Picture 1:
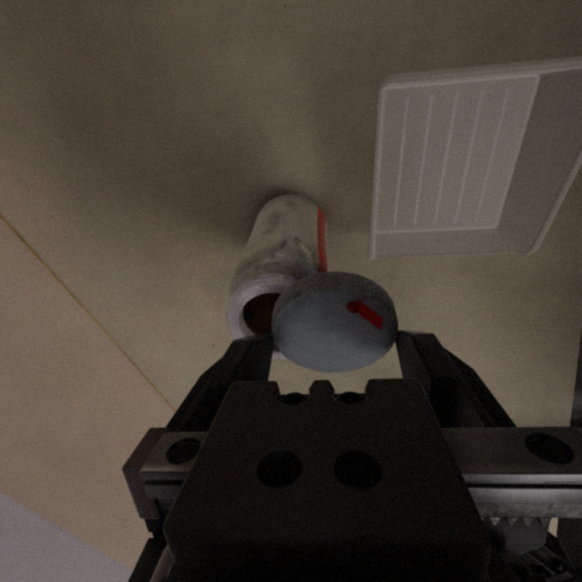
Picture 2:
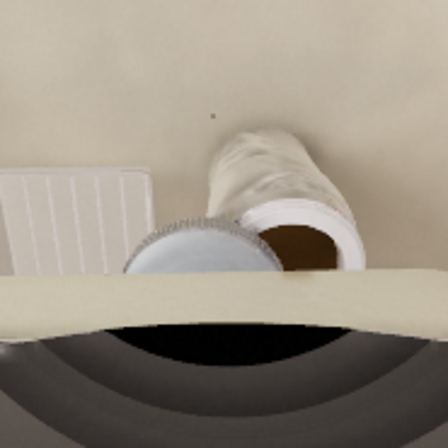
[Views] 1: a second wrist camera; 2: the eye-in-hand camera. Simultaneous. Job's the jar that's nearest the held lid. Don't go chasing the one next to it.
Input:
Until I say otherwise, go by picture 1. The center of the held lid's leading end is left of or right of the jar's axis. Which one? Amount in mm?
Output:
Right, 25.0 mm

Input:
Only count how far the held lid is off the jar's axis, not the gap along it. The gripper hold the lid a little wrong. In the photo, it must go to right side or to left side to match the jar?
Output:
Left side

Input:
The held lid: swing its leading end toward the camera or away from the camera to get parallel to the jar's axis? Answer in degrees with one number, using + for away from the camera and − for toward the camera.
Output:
5.4

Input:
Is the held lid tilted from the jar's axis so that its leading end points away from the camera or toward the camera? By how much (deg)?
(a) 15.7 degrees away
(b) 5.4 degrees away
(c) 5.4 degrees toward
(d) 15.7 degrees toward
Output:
c

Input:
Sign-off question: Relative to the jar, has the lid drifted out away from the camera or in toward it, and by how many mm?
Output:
In toward the camera, 8.2 mm
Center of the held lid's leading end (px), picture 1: [332, 319]
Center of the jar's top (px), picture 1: [274, 325]
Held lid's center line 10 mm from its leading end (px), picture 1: [333, 337]
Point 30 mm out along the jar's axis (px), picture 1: [265, 377]
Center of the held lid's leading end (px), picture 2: [202, 296]
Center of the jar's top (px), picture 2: [288, 276]
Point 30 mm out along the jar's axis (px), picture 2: [306, 335]
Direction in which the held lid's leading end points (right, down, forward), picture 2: [0.10, -0.29, 0.95]
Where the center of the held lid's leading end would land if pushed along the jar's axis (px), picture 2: [202, 290]
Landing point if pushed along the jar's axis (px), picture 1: [332, 314]

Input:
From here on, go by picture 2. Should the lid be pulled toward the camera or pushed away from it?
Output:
pulled

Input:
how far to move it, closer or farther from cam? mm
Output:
closer, 2.6 mm

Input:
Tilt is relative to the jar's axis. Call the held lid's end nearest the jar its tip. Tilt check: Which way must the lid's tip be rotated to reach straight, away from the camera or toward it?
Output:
The tip must be rotated 5.4° toward the camera.

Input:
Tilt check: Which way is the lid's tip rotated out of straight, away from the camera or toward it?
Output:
The tip is rotated 5.4° away from the camera.
